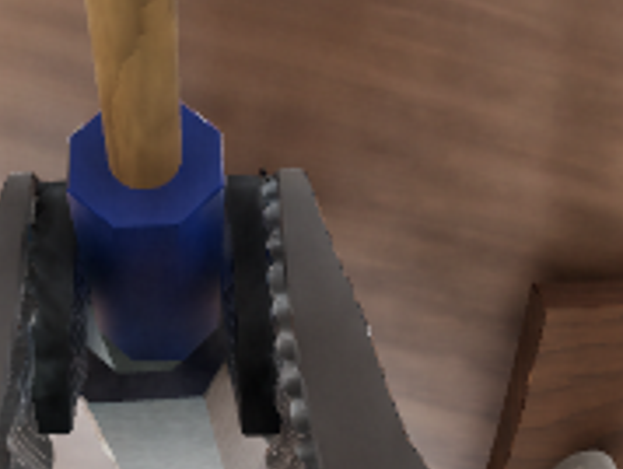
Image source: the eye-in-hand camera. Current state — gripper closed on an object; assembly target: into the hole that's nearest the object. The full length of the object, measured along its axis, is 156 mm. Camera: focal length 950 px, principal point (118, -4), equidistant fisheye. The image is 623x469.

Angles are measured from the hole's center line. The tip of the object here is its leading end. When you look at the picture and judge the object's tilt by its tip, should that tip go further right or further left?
The tip should go further right.
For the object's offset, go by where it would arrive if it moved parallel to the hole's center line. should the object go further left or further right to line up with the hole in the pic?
further left
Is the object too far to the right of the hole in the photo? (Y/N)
Y
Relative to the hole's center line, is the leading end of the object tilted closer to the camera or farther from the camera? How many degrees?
8.8° farther
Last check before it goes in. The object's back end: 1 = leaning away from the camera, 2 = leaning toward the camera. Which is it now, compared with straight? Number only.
2
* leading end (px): (158, 308)
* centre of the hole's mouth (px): (146, 316)
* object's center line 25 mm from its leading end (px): (149, 213)
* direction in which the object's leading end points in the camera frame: [0.07, 0.67, 0.74]
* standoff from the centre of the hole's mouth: 2 mm
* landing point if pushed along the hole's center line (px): (160, 317)
